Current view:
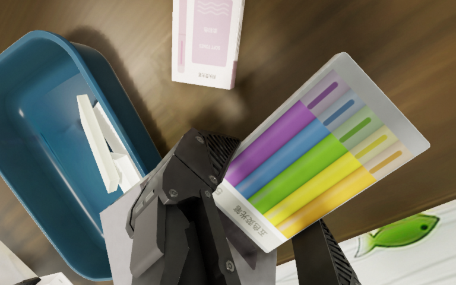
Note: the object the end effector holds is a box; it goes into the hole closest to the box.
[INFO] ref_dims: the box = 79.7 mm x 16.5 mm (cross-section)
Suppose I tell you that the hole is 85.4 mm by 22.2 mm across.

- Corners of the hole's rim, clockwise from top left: (200, 179), (257, 250), (254, 272), (190, 193)
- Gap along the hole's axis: 9.3 mm
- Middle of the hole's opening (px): (227, 224)
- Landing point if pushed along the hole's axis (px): (224, 220)
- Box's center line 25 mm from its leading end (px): (255, 199)
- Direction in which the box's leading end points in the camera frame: [-0.68, 0.65, 0.33]
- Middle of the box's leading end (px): (233, 216)
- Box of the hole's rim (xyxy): [190, 179, 257, 272]
